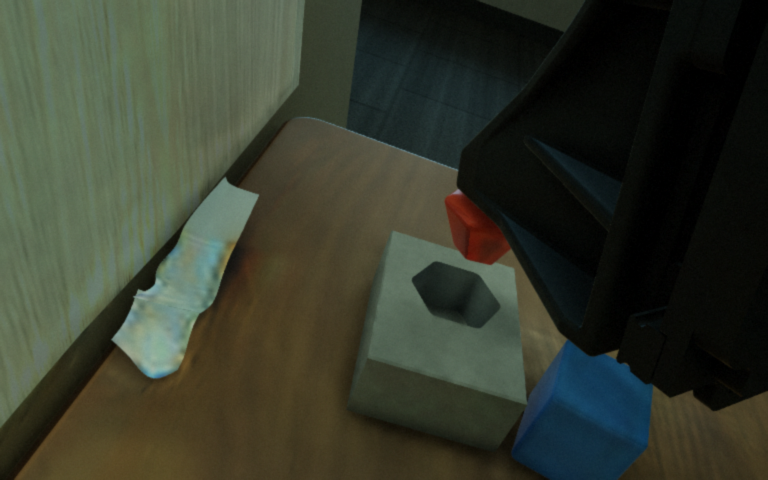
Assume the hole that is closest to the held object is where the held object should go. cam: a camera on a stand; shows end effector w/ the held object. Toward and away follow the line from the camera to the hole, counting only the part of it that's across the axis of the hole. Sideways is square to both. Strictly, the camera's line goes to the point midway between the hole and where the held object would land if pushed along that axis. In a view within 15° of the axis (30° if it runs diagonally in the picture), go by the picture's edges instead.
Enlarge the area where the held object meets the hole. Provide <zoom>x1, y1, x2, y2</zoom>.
<zoom>370, 180, 550, 360</zoom>
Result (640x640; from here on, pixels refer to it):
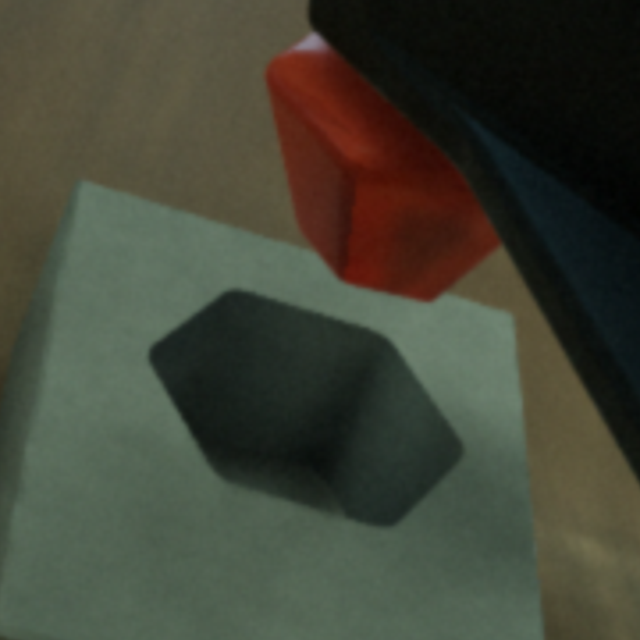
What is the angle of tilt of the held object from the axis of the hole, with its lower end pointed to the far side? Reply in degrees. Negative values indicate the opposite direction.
-1
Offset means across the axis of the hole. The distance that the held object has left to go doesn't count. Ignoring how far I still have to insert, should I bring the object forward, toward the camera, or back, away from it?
I should bring it back.
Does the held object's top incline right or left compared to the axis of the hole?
Left
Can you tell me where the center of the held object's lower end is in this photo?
[382, 250]
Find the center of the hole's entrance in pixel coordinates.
[307, 402]
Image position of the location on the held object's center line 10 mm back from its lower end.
[417, 156]
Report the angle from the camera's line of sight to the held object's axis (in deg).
58
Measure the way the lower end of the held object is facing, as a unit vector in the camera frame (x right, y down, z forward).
[-0.21, 0.80, 0.56]
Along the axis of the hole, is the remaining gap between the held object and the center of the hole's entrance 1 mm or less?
No
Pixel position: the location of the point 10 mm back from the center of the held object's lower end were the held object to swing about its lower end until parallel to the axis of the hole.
[426, 160]
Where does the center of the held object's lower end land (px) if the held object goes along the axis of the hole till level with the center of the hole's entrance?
[300, 417]
